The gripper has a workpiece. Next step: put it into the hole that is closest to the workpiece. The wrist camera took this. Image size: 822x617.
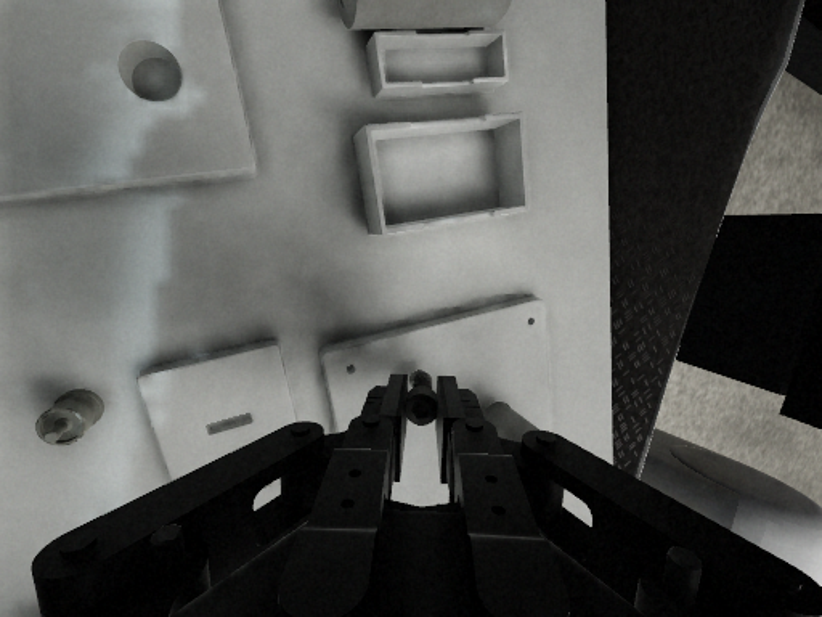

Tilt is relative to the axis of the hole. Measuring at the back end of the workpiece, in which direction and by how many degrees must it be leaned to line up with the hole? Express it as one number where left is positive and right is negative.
-22°
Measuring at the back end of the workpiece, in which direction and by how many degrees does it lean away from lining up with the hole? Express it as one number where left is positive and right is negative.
+22°
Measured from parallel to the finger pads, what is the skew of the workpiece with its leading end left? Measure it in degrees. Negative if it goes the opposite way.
-1
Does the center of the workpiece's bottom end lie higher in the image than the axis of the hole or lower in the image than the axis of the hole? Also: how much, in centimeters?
Higher, 0.2 cm
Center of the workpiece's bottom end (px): (422, 380)
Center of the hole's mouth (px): (418, 379)
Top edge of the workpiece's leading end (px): (423, 372)
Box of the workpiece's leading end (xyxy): [413, 372, 432, 389]
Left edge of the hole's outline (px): (409, 380)
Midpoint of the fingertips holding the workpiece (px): (421, 406)
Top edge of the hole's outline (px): (418, 370)
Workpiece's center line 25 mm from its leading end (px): (421, 406)
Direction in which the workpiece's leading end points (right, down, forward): [0.05, -0.20, 0.98]
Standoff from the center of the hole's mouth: 0.6 cm
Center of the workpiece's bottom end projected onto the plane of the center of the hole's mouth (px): (417, 375)
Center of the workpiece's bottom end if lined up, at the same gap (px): (423, 384)
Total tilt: 22°
